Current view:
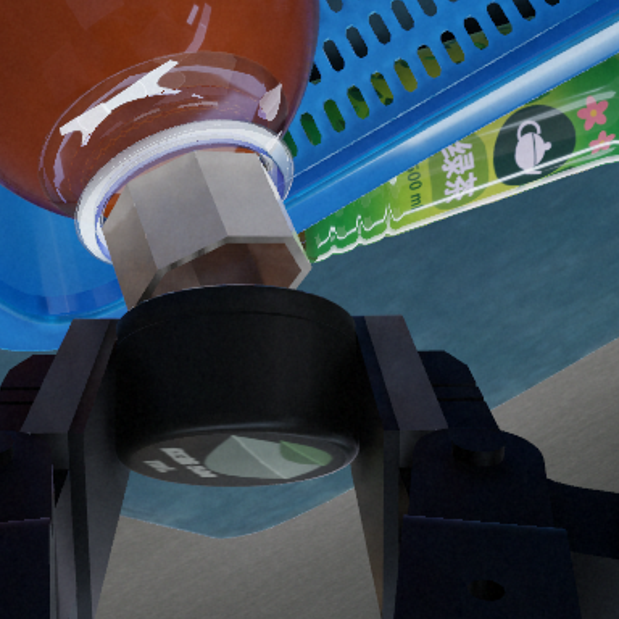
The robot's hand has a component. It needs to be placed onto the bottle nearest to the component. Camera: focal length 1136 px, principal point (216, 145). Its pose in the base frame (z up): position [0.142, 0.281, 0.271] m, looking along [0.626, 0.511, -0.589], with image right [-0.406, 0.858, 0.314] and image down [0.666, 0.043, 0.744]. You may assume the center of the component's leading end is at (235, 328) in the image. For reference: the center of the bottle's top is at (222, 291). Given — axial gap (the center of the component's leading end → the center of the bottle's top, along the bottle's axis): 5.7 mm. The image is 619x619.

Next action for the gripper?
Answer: Swing the component's back end 19° right and 6° toward the camera, pivoting on its leading end. Then slide it straight on.
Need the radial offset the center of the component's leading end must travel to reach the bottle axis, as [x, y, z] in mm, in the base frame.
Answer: [-0.1, 0.2, 0.0]
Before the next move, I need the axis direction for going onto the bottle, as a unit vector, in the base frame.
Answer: [0.00, 0.00, -1.00]
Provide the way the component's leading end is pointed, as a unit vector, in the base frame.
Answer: [-0.27, 0.21, -0.94]
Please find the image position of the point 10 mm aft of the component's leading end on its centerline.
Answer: (236, 404)
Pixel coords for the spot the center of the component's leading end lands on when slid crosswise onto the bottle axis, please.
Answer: (236, 327)
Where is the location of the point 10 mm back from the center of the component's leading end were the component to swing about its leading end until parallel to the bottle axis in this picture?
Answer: (261, 396)
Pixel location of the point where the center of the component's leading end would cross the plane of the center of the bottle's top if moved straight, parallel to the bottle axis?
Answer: (221, 291)
